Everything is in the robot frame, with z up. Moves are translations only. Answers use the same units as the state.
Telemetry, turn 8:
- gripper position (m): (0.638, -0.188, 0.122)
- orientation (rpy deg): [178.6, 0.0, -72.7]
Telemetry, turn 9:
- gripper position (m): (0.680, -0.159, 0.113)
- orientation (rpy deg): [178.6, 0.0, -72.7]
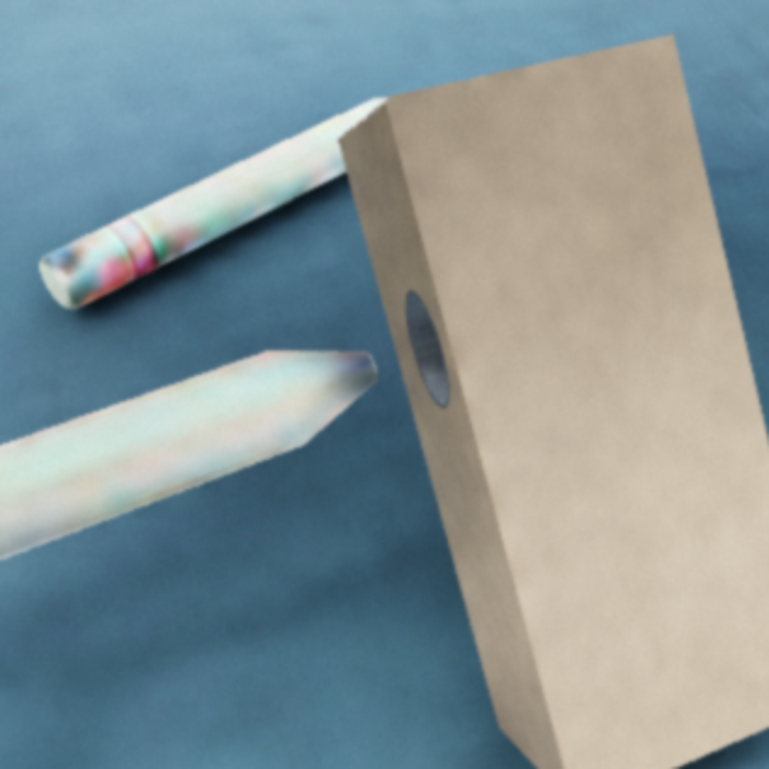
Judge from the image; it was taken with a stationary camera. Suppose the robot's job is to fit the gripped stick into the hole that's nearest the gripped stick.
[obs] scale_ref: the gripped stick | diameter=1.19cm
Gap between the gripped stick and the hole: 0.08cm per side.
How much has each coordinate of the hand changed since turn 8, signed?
(0.042, 0.029, -0.009)
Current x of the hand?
0.680 m
